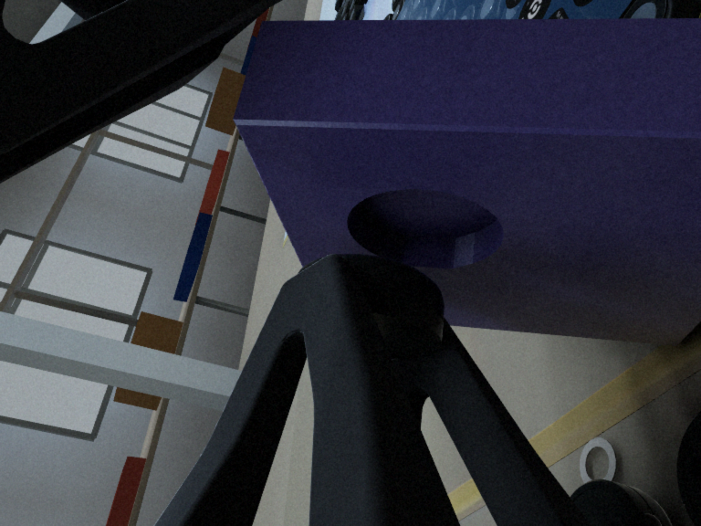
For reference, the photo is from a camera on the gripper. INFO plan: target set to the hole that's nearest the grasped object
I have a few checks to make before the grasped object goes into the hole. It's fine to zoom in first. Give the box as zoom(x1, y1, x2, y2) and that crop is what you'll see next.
zoom(190, 60, 560, 430)
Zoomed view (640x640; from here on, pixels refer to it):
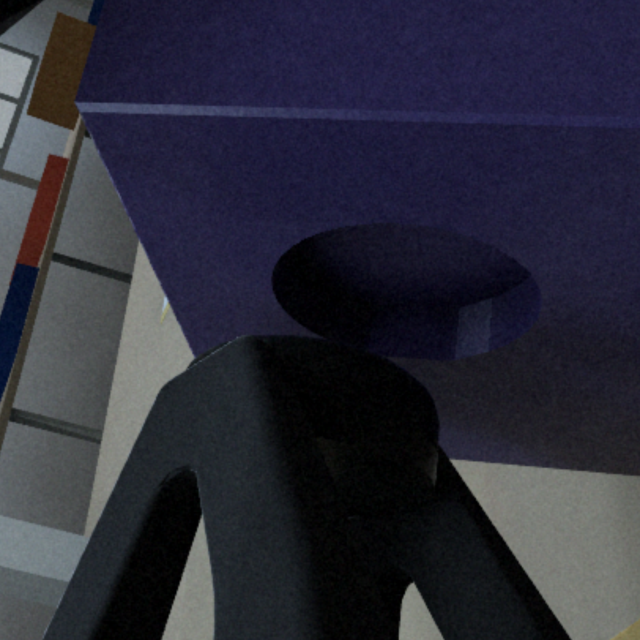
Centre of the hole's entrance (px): (404,299)
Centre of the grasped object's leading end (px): (312,375)
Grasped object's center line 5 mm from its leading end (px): (306,416)
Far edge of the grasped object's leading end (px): (310,418)
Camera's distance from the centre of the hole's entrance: 12.4 cm
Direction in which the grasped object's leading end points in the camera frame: [0.16, -0.89, 0.42]
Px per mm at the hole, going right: 8.7
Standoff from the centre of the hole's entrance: 9.9 mm
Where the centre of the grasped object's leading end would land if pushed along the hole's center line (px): (324,299)
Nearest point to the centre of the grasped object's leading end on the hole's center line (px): (395,377)
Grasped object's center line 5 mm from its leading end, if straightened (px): (306,416)

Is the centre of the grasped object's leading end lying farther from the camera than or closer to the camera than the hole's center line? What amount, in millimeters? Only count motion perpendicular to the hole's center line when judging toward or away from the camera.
2.5 mm farther

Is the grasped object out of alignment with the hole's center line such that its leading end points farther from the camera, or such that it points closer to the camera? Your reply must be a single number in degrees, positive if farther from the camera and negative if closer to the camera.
-1

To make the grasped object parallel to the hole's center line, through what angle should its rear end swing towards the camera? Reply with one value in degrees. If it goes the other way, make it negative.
1
